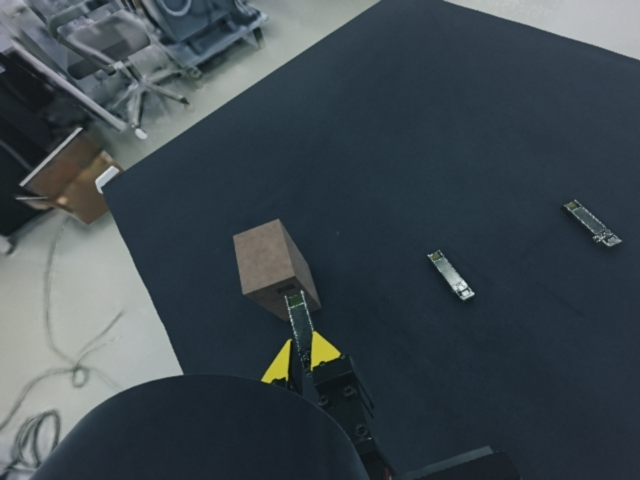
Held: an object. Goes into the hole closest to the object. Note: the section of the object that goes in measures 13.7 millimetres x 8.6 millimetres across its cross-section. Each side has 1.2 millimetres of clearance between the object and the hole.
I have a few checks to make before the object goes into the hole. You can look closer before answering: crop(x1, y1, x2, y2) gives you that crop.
crop(220, 240, 370, 390)
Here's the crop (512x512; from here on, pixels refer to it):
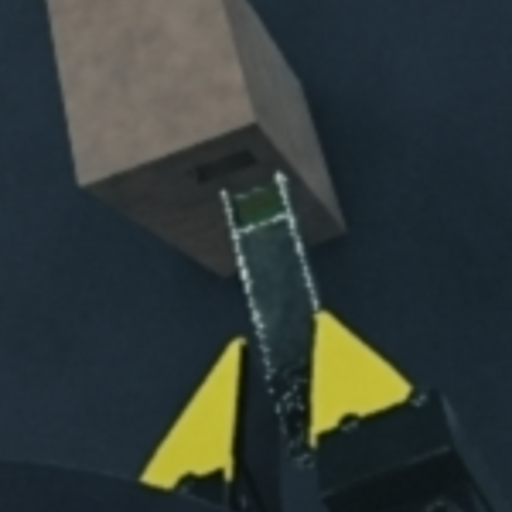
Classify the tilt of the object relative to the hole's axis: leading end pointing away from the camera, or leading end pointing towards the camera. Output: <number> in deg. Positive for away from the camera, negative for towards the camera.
+2.6
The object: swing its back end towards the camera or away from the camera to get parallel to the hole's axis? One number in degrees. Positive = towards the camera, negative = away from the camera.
-2.6
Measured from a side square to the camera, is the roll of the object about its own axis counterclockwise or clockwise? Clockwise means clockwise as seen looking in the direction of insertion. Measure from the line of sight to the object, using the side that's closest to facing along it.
Counterclockwise
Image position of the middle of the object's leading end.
(255, 185)
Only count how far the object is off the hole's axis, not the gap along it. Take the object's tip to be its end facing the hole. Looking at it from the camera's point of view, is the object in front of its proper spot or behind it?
front
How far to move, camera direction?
16.4 mm away from the camera.
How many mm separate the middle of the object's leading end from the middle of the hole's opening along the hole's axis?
12.9 mm
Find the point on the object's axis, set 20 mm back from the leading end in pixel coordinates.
(278, 271)
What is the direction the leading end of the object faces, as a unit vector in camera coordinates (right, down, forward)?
[-0.29, -0.80, 0.53]
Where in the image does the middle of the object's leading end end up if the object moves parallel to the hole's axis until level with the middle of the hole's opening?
(241, 133)
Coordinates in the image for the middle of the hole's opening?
(223, 167)
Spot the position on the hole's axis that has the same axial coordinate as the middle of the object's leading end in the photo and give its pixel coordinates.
(235, 216)
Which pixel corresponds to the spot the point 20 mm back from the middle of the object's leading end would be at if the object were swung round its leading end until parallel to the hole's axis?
(278, 272)
